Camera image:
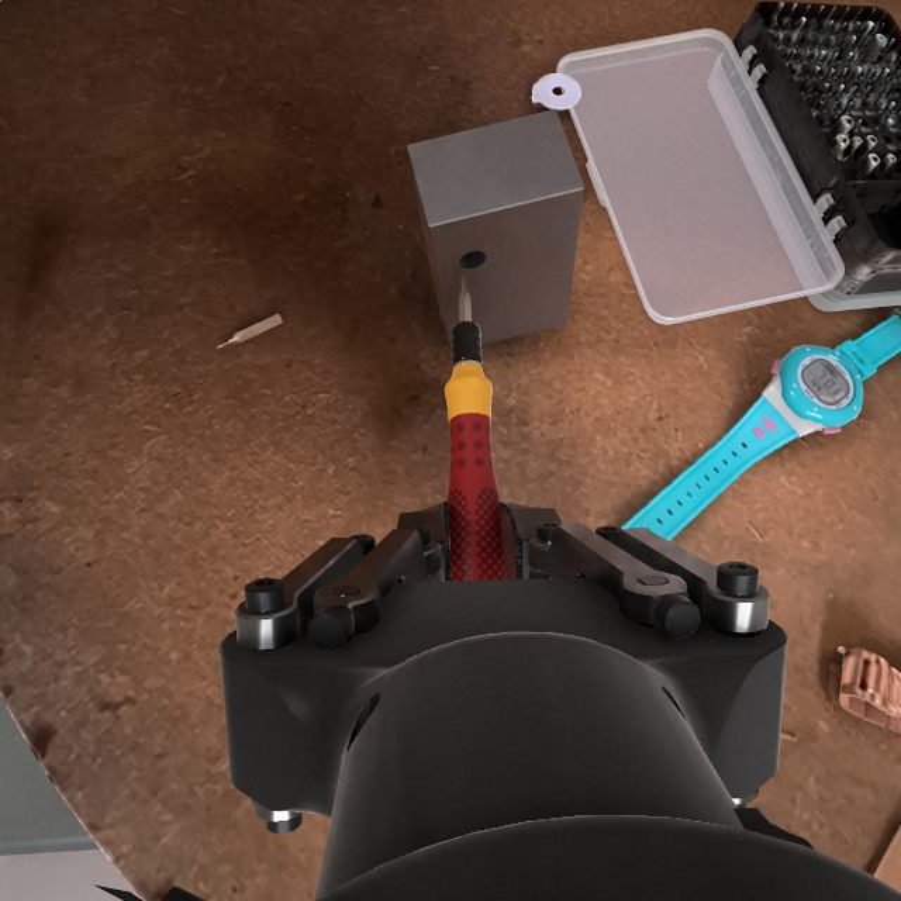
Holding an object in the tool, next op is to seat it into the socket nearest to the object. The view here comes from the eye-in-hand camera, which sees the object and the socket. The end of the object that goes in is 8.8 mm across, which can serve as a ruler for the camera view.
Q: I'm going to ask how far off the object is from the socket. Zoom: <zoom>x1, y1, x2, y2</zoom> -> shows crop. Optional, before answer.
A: <zoom>380, 210, 540, 370</zoom>
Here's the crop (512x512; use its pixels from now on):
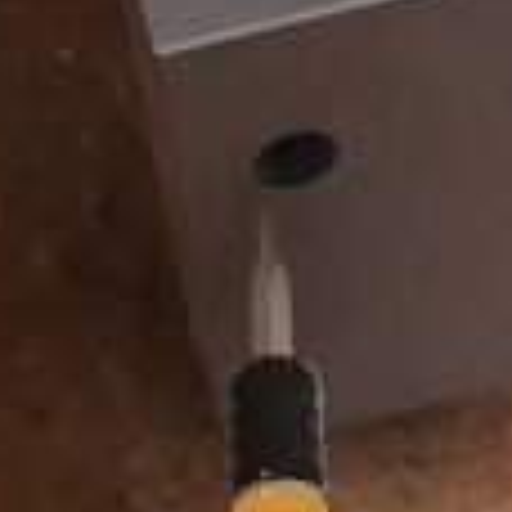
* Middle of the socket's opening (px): (295, 160)
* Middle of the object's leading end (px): (266, 210)
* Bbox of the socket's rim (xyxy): [251, 131, 339, 188]
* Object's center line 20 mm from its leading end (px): (273, 371)
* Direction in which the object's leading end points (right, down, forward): [-0.03, -0.94, 0.35]
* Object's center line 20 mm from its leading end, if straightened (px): (309, 366)
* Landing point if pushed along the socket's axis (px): (254, 168)
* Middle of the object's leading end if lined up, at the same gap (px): (307, 202)
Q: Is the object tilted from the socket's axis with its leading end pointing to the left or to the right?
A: Right
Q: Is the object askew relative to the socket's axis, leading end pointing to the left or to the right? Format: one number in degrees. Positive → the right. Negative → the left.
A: 11.1
